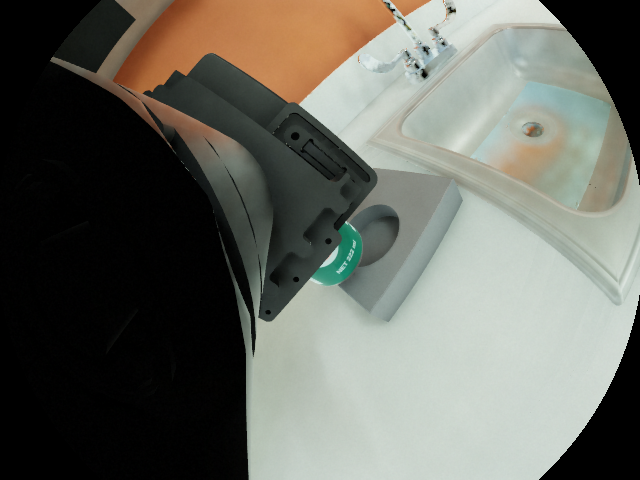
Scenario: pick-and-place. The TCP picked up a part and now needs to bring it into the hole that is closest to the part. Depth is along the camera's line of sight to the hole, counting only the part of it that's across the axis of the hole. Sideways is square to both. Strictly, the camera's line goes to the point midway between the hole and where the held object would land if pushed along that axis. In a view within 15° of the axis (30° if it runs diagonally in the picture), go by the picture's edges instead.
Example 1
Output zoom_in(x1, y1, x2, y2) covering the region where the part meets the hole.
zoom_in(270, 160, 450, 340)
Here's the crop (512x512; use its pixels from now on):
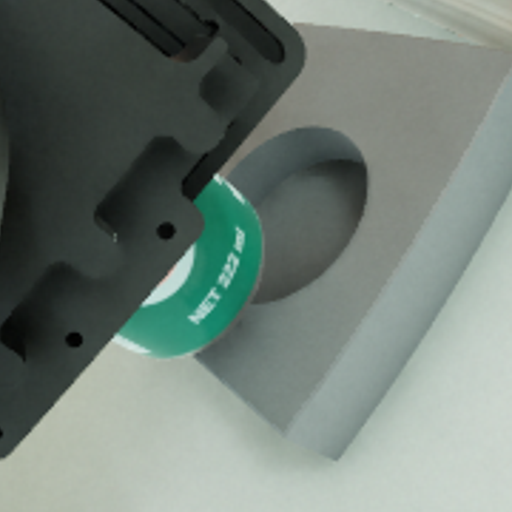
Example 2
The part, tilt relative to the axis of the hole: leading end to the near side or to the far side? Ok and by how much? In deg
far side, 1 degree
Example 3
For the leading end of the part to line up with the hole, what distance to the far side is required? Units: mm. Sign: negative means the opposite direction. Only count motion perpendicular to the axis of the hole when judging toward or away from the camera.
-7.2
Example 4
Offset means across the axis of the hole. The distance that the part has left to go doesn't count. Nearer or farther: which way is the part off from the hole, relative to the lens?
Farther
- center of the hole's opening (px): (277, 210)
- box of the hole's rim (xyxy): [199, 126, 367, 303]
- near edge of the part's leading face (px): (242, 320)
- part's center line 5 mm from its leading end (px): (190, 274)
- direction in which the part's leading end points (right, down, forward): [0.69, 0.47, 0.56]
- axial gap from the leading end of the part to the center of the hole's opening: 1.0 mm
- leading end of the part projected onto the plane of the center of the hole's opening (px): (202, 282)
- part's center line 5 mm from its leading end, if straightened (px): (190, 274)
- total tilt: 1 degree
